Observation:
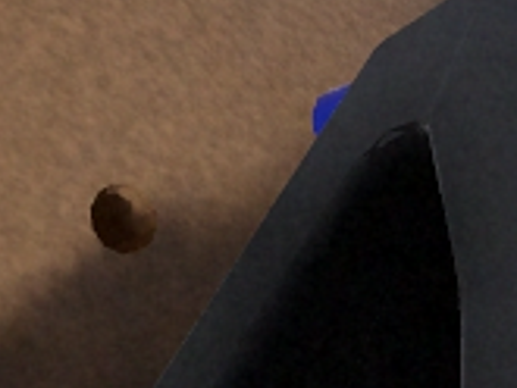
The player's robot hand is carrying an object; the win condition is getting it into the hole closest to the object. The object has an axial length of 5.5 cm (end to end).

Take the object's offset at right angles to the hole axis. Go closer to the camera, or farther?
Closer.
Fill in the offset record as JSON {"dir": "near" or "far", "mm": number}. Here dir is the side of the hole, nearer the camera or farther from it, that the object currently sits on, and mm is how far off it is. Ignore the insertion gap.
{"dir": "far", "mm": 2.0}
